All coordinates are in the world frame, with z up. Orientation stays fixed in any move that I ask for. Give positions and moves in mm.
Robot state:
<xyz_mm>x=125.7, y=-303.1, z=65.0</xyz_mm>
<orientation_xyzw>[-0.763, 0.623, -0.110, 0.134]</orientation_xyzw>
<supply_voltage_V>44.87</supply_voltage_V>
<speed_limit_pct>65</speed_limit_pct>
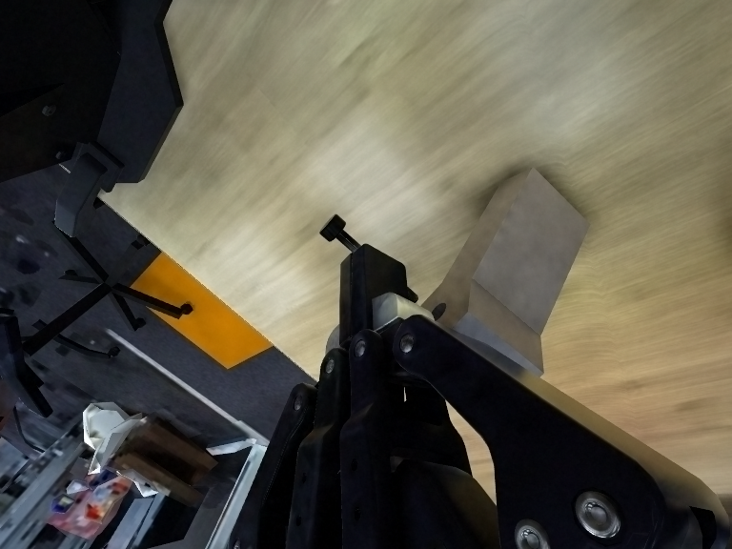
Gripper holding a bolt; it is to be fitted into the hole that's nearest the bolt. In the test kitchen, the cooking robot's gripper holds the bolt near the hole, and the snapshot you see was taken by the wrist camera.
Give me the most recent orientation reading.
[-0.763, 0.623, -0.110, 0.134]
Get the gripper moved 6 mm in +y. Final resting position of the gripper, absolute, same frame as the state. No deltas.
x=125.7, y=-297.1, z=65.0
